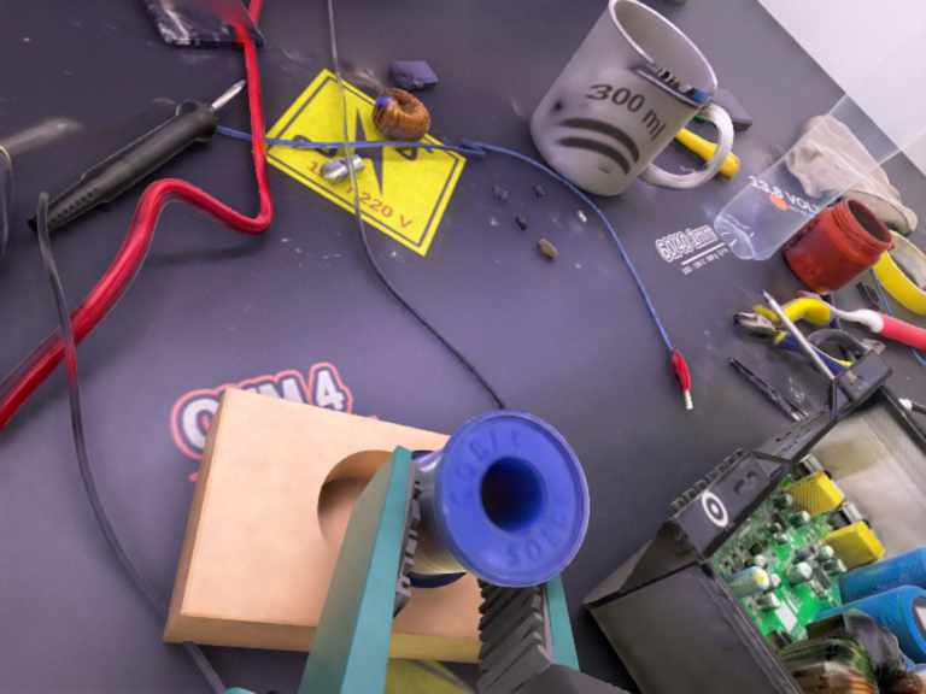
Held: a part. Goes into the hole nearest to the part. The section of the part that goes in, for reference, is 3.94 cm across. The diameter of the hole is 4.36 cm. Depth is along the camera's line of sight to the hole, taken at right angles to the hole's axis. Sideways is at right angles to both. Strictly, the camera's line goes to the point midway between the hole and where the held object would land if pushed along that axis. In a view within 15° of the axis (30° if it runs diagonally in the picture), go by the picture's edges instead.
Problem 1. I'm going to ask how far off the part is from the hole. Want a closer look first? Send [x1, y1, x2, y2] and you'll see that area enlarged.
[220, 314, 600, 694]
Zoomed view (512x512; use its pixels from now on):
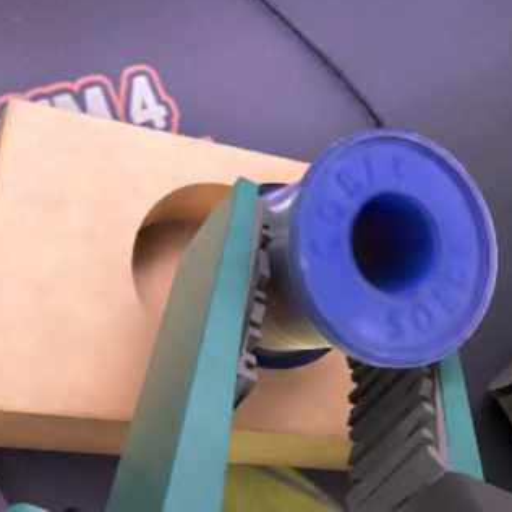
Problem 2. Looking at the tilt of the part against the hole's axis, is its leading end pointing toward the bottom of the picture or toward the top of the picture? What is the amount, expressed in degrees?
Up, 9°
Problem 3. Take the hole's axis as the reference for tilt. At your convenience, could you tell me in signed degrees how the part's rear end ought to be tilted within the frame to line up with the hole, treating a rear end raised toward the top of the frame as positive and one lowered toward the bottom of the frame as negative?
+9°
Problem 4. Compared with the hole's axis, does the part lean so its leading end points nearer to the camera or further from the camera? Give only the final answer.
Further
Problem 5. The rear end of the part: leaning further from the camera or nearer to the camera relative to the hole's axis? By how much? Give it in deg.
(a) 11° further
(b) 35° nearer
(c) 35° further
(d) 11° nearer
d
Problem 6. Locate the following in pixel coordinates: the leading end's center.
[276, 274]
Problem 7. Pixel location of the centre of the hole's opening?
[222, 268]
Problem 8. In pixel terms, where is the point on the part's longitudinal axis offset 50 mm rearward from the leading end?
[391, 241]
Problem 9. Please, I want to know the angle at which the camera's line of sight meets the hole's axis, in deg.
31°
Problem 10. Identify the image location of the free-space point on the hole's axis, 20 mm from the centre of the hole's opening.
[257, 235]
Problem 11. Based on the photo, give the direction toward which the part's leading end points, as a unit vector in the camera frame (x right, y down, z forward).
[-0.44, 0.33, 0.84]
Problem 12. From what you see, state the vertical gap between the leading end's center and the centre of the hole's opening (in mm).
17.0 mm
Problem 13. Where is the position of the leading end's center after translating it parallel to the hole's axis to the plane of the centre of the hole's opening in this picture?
[244, 301]
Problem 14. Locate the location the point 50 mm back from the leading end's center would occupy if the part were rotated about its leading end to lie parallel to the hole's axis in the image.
[396, 175]
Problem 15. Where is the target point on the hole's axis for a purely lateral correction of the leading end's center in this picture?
[252, 240]
